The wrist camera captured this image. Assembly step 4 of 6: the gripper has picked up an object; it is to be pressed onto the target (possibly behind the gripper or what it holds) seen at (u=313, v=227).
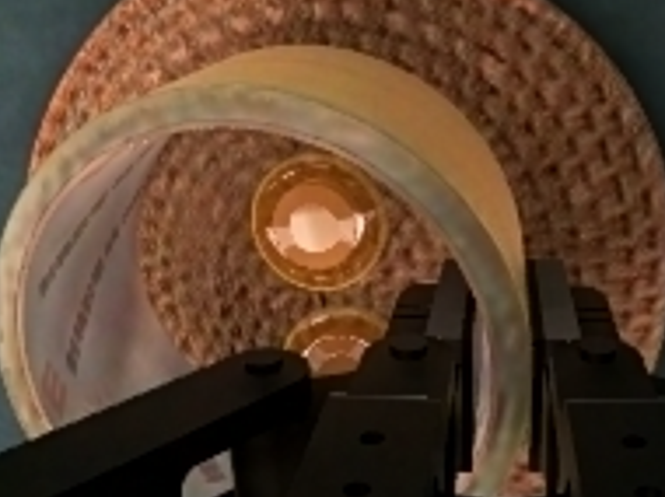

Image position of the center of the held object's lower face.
(308,259)
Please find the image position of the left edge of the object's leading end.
(113,258)
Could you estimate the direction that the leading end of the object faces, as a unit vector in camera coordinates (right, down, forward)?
[-0.03, -0.26, 0.97]
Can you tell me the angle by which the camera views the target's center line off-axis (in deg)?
22°
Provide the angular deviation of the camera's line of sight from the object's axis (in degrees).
23°
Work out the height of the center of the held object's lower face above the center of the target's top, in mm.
5.0 mm
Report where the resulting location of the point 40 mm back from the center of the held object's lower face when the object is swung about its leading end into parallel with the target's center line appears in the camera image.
(242,328)
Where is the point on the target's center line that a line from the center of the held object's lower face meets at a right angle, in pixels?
(306,233)
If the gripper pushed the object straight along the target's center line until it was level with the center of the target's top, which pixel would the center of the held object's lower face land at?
(314,253)
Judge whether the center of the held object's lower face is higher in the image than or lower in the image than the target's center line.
Lower
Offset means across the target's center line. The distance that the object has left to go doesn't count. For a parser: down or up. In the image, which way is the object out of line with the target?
down
